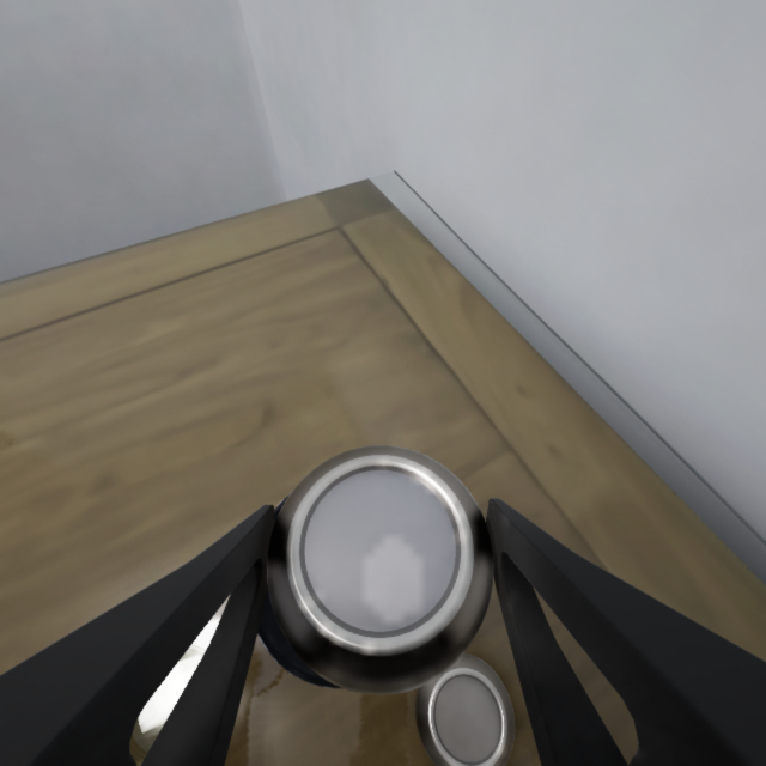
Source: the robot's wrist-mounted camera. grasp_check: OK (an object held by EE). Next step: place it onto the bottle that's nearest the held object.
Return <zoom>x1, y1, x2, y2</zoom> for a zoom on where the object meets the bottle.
<zoom>160, 296, 630, 766</zoom>
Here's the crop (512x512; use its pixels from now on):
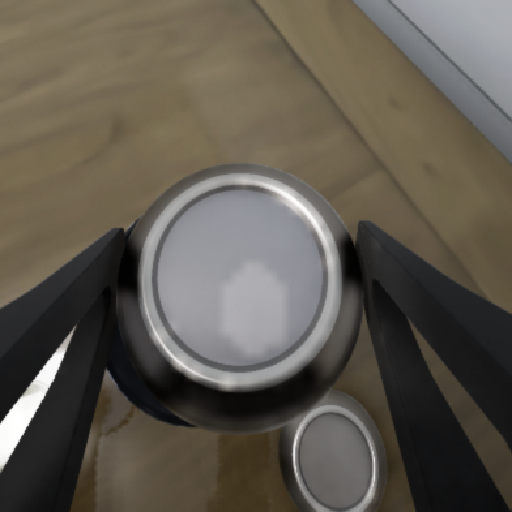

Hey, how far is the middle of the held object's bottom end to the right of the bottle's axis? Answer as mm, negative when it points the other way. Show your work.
Leading end at [240, 278], bottle at [201, 292]
Gap along the axis ≈ 7.0 mm
Pushed straight on, it lands at [240, 281]
Its miss has a component of 38.9 px right
Scale that way ≈ 3.51 px/mm
Offset = 38.9 / 3.51 = 11.1 mm
Answer: 11.1

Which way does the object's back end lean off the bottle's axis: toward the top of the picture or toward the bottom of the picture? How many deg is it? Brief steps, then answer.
Leading end at [240, 278]
10 mm back along its center line: [240, 268]
If it were straight, that would be at [239, 272]
The difference has a component of 4.7 px toward the top of the picture
At about 4.34 px/mm, that's 4.7 / 4.34 = 1.1 mm
Its back end leans asin(1.1 / 10) = 6° that way, so its leading end points toward the bottom of the picture
Answer: up, 6°

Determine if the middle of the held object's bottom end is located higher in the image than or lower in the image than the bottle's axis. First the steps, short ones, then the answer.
Leading end at [240, 278], bottle at [201, 292]
Gap along the axis ≈ 7.0 mm
Pushed straight on, it lands at [240, 281]
Its miss has a component of 10.8 px toward the top of the picture
Scale that way ≈ 3.89 px/mm
Offset = 10.8 / 3.89 = 2.8 mm
Answer: higher

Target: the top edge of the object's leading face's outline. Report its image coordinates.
[240, 171]

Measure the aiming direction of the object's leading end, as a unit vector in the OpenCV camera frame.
[0.00, 0.62, 0.79]
